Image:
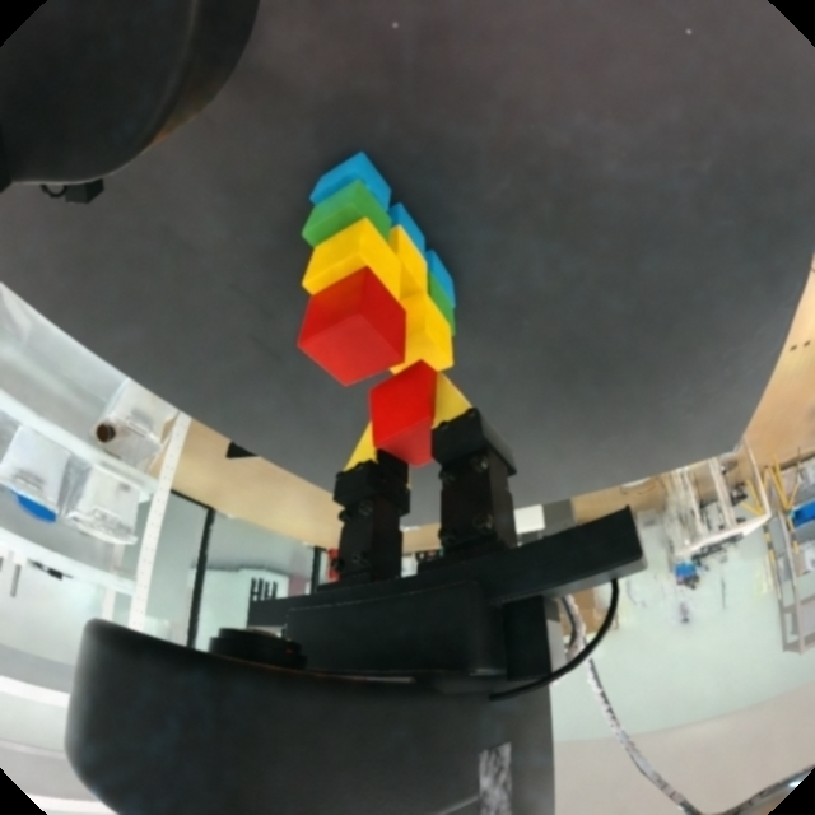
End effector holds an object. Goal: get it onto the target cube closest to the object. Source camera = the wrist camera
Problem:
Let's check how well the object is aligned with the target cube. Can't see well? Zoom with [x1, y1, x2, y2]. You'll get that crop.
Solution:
[310, 250, 540, 480]
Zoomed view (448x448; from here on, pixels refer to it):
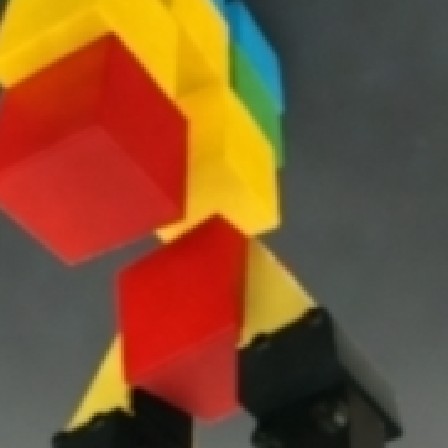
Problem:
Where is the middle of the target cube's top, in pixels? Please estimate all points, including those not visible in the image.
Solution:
(202, 213)
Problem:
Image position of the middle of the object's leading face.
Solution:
(204, 270)
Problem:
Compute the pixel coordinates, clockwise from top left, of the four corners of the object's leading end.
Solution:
(114, 271), (217, 208), (292, 269), (194, 321)
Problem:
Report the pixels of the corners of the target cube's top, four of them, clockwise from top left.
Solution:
(120, 198), (226, 156), (280, 227), (182, 261)
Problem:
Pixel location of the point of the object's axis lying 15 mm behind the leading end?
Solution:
(212, 323)
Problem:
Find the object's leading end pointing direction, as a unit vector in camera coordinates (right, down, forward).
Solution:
[-0.10, -0.82, 0.57]
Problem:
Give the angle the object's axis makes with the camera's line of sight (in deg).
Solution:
53
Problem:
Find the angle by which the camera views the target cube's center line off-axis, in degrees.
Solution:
49
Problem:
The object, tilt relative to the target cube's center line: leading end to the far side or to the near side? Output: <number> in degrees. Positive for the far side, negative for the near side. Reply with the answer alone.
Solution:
1
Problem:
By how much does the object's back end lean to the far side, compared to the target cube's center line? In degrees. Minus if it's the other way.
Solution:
-1
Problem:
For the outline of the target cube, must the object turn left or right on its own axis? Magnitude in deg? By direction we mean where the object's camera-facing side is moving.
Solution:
8° right
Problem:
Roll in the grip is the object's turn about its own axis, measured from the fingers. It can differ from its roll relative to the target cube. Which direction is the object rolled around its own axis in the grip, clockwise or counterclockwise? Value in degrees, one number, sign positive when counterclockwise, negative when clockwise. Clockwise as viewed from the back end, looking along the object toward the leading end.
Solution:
0
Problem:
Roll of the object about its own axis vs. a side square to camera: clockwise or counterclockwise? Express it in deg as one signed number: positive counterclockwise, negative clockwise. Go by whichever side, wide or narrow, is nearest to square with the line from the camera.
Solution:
33
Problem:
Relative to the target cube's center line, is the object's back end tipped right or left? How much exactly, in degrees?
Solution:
7° right
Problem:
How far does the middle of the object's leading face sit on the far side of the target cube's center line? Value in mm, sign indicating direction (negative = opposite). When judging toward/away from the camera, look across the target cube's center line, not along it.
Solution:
-4.3
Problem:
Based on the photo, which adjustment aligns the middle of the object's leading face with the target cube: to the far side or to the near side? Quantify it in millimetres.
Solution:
4.3 mm to the far side
